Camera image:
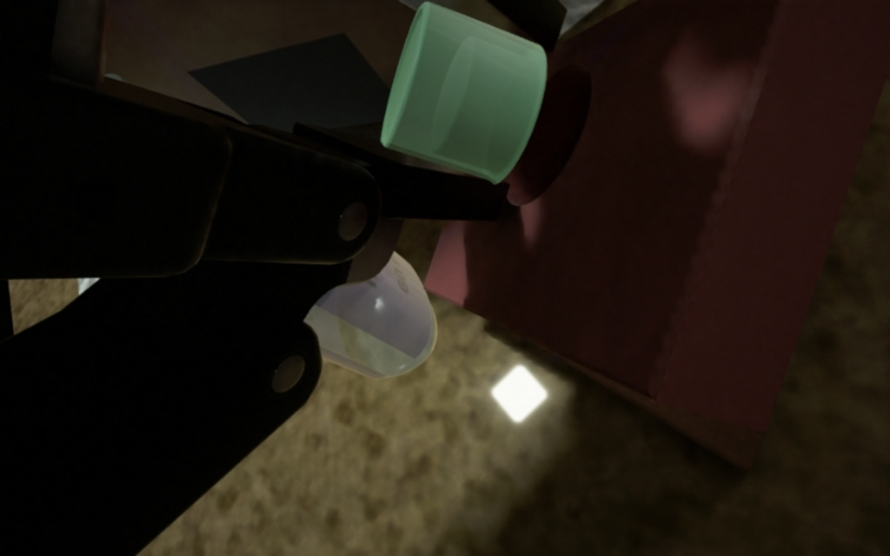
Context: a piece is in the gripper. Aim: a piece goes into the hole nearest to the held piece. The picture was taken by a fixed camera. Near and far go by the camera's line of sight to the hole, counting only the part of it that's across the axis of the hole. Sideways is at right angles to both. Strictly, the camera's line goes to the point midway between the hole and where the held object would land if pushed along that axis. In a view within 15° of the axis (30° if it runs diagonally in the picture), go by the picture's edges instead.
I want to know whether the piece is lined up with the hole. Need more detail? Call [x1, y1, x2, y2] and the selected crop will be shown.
[340, 0, 670, 330]
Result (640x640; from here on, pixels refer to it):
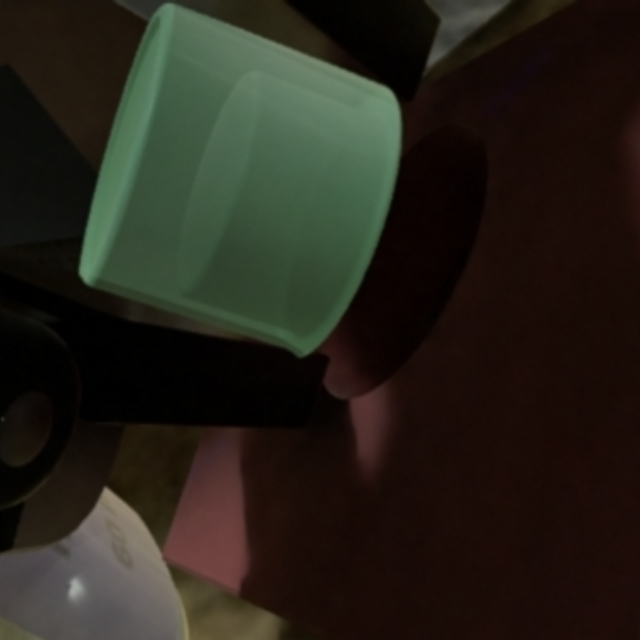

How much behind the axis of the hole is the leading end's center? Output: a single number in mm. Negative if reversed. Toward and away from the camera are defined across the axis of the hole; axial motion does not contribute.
-0.2
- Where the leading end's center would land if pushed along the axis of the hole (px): (397, 257)

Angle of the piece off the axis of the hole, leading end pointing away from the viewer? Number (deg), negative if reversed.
-2.9

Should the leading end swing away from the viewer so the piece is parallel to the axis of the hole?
Yes
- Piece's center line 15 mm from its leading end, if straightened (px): (186, 158)

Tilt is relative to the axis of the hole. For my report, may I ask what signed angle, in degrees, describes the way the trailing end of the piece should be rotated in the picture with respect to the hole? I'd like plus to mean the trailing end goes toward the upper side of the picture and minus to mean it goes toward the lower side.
+5.3°
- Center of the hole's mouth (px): (393, 263)
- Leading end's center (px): (336, 228)

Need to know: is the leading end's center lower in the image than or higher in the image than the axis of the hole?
Higher
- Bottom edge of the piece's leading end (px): (288, 357)
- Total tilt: 6.0 degrees
